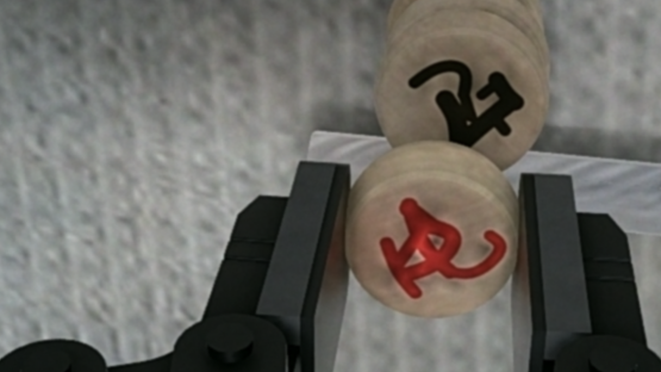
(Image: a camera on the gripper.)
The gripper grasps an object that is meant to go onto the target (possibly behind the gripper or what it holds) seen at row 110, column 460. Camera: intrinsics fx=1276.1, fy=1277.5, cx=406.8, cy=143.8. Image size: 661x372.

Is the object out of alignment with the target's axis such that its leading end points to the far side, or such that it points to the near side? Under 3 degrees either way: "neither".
near side
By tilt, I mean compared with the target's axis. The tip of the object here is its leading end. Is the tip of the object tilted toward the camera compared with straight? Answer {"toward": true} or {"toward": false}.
{"toward": true}
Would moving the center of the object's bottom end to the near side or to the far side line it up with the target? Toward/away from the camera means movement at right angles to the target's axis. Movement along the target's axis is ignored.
near side
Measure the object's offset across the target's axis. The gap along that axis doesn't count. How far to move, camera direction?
14.0 mm toward the camera.
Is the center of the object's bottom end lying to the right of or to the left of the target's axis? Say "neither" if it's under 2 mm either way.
left
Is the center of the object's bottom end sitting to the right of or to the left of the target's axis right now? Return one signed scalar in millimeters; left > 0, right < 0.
2.7
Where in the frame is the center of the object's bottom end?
(433, 209)
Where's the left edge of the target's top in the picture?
(377, 103)
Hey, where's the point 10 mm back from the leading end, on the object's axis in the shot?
(430, 246)
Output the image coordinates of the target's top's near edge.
(466, 31)
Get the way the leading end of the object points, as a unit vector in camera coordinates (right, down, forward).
[0.06, -0.47, 0.88]
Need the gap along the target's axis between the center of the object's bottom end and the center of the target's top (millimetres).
3.8
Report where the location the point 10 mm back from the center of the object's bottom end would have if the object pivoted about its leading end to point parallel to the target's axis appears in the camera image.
(430, 242)
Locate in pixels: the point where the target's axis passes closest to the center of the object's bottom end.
(459, 120)
